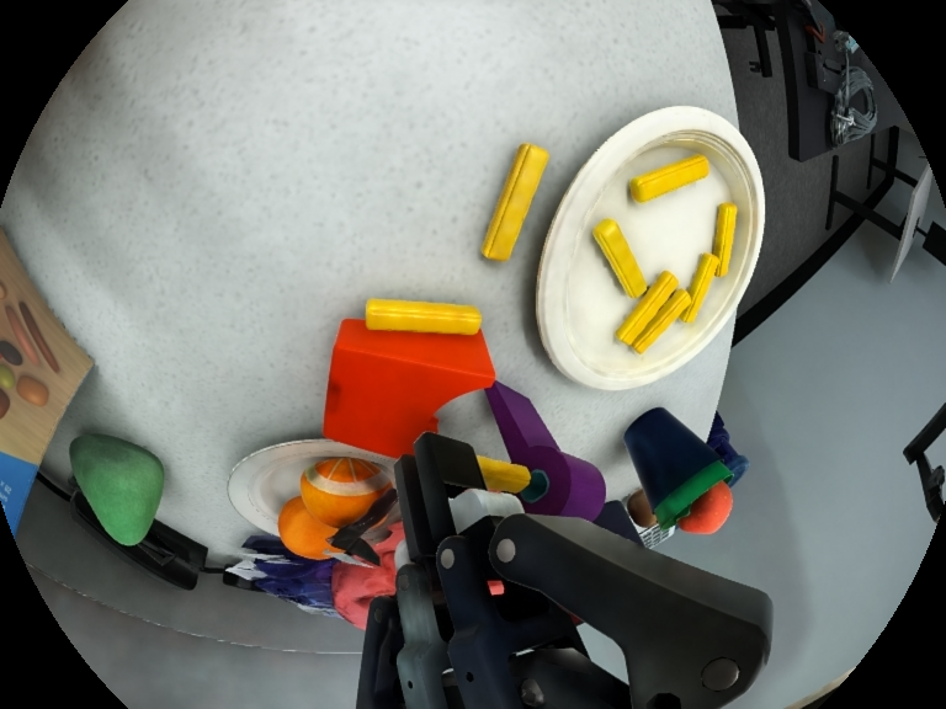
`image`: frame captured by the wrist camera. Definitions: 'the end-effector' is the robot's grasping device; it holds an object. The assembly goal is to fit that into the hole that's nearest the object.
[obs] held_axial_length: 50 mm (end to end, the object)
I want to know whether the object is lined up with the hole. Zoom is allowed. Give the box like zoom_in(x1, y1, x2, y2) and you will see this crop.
zoom_in(460, 420, 590, 550)
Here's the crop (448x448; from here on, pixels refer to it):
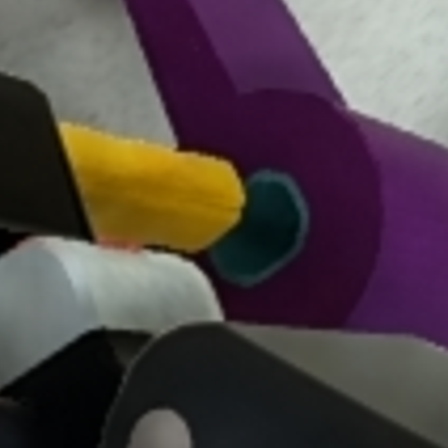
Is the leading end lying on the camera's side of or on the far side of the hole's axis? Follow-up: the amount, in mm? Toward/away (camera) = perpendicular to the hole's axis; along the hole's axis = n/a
2 mm to the far side
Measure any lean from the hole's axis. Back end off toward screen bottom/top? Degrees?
Toward screen bottom, 2°
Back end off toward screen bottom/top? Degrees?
Toward screen bottom, 2°
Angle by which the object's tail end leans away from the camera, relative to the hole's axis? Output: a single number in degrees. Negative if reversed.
3
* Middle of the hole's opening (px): [255, 228]
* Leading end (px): [213, 206]
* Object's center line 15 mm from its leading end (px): [134, 192]
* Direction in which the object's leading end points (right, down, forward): [0.73, 0.37, 0.57]
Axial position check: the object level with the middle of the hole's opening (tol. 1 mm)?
No
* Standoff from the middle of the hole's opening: 8 mm
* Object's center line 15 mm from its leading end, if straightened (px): [139, 188]
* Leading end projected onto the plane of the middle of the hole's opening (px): [248, 215]
